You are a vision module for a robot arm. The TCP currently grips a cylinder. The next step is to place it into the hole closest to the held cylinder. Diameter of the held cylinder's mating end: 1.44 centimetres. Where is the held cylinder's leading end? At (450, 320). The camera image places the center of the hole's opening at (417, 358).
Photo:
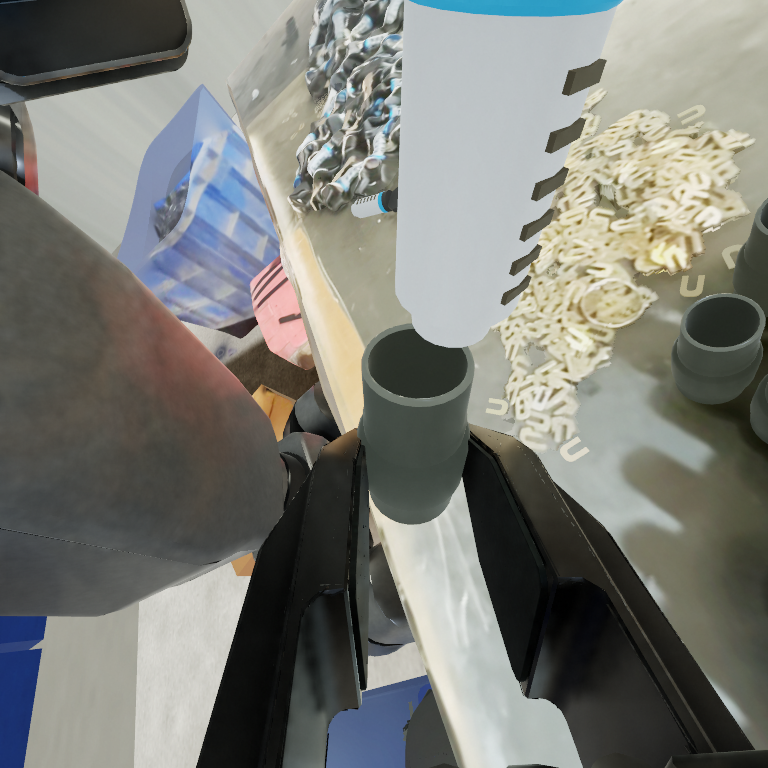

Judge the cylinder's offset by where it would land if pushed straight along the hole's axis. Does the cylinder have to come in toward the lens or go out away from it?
out
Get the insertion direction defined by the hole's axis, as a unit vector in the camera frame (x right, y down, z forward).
[0.03, 0.67, 0.74]
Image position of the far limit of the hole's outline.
(421, 326)
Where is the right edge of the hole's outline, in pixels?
(468, 362)
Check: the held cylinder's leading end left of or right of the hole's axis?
right
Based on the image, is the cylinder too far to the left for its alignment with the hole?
No
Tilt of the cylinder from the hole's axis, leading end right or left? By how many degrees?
left, 3°
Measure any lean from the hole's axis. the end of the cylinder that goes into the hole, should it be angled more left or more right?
right
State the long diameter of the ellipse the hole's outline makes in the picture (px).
101 px
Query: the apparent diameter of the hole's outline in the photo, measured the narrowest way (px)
71 px
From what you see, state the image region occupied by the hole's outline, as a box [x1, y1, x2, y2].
[367, 326, 468, 397]
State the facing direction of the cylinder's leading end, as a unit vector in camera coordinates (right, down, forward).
[-0.01, 0.63, 0.77]
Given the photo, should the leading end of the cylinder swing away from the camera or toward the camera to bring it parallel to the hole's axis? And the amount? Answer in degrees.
toward, 2°
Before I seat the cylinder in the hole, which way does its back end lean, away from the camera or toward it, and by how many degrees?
Toward the camera, by 2 degrees.
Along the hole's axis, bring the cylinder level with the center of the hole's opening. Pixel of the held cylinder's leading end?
(440, 410)
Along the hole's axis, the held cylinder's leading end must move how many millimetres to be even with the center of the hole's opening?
18.7 mm
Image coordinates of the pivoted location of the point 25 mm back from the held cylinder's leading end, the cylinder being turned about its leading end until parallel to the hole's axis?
(478, 79)
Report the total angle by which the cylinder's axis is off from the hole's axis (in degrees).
3°
